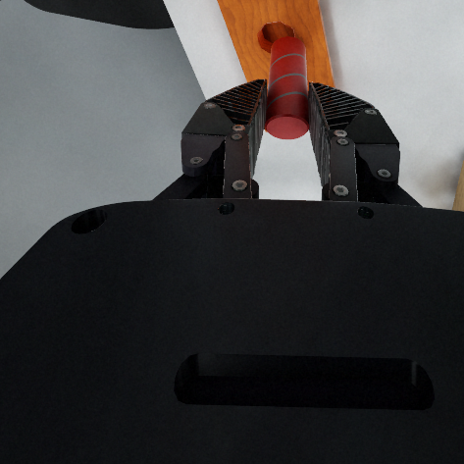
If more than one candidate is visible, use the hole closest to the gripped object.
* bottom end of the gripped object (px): [288, 48]
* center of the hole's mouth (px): [276, 39]
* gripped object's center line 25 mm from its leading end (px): [287, 75]
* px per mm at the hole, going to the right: 1.4
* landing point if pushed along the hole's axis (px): [288, 45]

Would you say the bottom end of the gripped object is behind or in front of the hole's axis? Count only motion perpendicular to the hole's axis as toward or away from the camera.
behind

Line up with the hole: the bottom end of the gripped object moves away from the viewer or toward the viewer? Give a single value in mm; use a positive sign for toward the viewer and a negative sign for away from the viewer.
3

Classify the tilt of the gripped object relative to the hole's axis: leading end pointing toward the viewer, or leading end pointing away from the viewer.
toward

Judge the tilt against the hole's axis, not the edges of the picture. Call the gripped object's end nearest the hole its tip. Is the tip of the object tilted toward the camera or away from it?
toward

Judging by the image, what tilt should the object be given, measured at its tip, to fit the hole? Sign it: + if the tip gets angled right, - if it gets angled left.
5°

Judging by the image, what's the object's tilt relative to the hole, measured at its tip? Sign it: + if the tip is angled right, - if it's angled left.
-5°

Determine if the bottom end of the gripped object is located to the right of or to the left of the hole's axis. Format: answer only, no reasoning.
right

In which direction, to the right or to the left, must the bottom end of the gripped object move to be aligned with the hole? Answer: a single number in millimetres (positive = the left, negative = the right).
9
